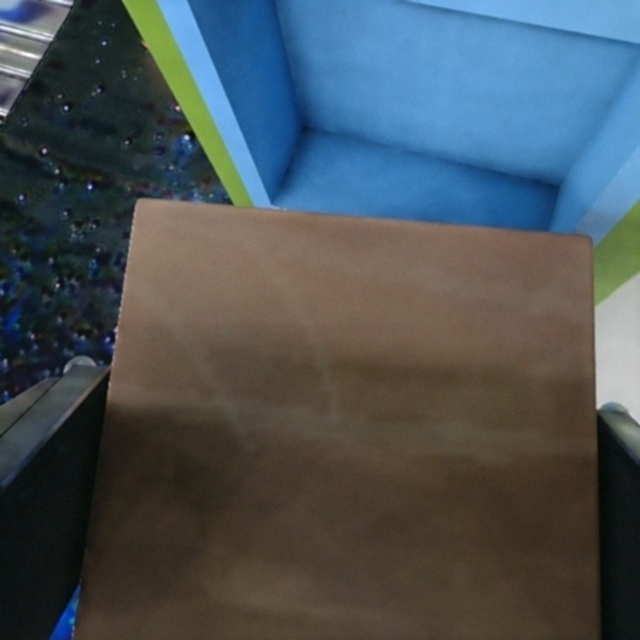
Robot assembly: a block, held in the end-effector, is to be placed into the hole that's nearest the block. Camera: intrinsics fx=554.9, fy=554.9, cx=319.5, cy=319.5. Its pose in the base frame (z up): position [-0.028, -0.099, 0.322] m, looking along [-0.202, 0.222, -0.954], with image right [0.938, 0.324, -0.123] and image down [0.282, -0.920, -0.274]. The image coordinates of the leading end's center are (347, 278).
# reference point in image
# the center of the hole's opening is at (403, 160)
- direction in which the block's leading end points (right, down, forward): [0.07, -0.98, 0.19]
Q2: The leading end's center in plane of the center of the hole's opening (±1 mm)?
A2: no
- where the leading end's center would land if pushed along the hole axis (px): (377, 190)
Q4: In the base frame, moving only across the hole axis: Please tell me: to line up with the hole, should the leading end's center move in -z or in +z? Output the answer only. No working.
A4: +z
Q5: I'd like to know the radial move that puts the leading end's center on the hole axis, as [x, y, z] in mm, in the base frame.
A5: [4.6, 0.0, 11.8]
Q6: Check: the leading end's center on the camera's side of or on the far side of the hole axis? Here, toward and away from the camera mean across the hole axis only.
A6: far side
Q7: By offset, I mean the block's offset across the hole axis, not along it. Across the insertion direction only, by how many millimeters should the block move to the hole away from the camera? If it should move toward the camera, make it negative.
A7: -12.5 mm
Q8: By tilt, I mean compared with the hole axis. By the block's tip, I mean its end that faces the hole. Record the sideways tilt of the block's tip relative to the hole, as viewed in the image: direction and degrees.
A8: Left, 15°
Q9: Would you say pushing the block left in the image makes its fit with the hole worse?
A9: Yes
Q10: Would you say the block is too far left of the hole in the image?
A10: Yes
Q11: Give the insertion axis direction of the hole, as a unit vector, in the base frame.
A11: [0.00, 1.00, 0.00]
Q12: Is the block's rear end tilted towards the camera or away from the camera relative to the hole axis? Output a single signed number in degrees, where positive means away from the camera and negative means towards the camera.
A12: 2
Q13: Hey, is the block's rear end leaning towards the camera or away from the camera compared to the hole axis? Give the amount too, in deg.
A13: away, 2°
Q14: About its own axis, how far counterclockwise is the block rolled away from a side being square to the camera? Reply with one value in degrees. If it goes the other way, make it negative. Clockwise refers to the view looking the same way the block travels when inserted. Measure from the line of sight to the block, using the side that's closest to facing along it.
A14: -4
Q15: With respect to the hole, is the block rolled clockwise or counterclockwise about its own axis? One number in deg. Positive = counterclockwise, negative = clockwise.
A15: -9
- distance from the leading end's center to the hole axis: 12.7 mm
